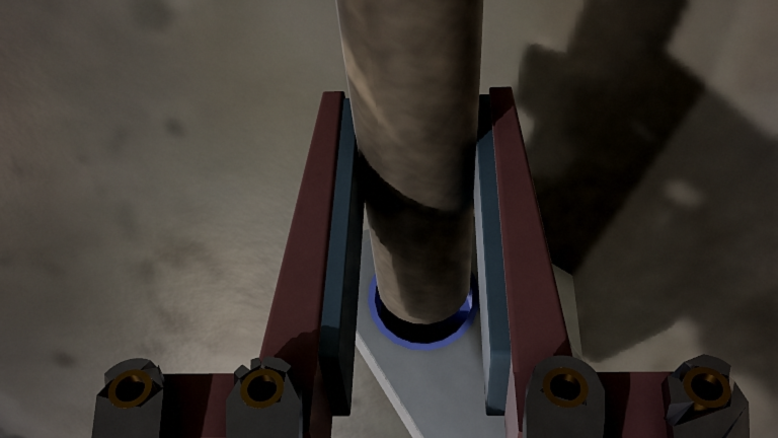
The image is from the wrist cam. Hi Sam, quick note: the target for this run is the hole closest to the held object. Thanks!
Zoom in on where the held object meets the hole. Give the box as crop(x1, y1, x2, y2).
crop(240, 90, 580, 430)
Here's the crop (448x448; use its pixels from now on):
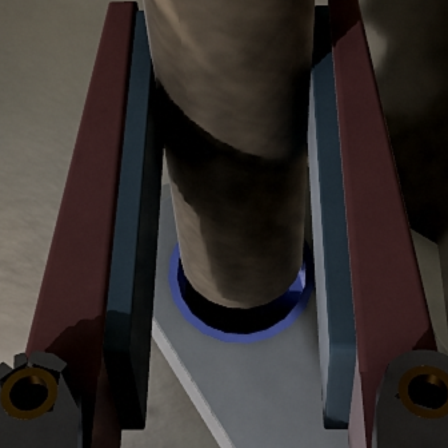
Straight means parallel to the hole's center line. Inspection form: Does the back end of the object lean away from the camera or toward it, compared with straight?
The back end leans 5.7° away from the camera.
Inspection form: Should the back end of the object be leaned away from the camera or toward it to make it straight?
The back end should be leaned 5.7° toward the camera.
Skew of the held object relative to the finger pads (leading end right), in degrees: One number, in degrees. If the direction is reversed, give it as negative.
-0.1
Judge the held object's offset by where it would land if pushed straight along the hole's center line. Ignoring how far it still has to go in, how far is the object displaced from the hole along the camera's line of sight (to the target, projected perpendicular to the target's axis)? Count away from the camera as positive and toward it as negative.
+1.7 mm
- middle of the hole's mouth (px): [241, 271]
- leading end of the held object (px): [241, 256]
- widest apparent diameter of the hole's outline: 128 px
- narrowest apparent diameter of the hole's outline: 120 px
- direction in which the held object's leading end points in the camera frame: [0.06, 0.52, 0.85]
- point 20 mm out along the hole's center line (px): [237, 233]
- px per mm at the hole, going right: 5.0
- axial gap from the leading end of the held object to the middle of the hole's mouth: 3.8 mm
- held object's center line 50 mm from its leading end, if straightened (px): [230, 139]
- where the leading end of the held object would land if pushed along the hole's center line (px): [242, 263]
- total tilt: 5.8°
